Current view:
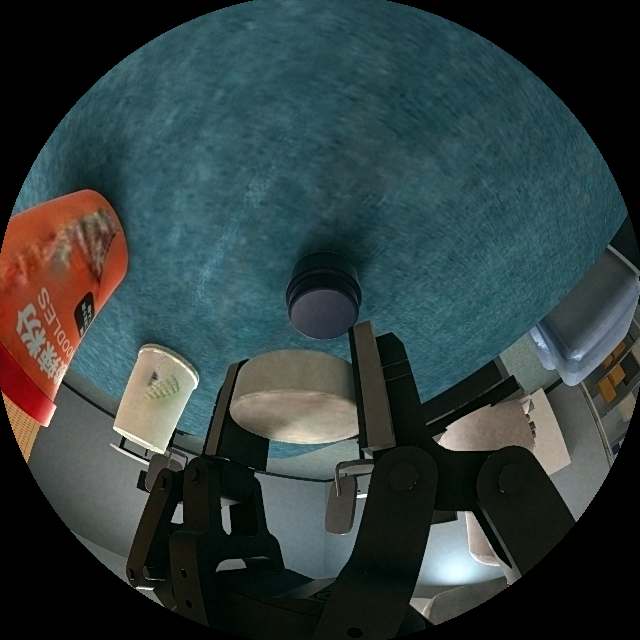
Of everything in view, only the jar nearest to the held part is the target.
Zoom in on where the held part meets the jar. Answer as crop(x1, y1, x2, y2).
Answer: crop(140, 160, 430, 450)
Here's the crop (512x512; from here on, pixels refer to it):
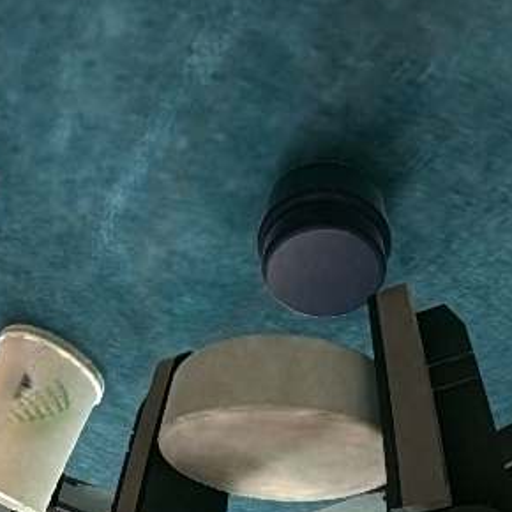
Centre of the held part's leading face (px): (284, 404)
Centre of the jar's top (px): (324, 277)
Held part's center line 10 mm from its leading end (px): (281, 455)
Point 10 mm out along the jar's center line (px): (323, 303)
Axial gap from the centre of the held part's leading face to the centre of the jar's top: 44.7 mm
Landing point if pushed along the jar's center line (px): (297, 249)
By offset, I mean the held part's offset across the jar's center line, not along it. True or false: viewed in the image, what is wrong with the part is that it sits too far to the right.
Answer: False
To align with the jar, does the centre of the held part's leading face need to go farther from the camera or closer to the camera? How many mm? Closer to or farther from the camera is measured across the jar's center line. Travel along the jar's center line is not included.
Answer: 9.1 mm farther
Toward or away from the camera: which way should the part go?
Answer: Away from the camera
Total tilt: 1°
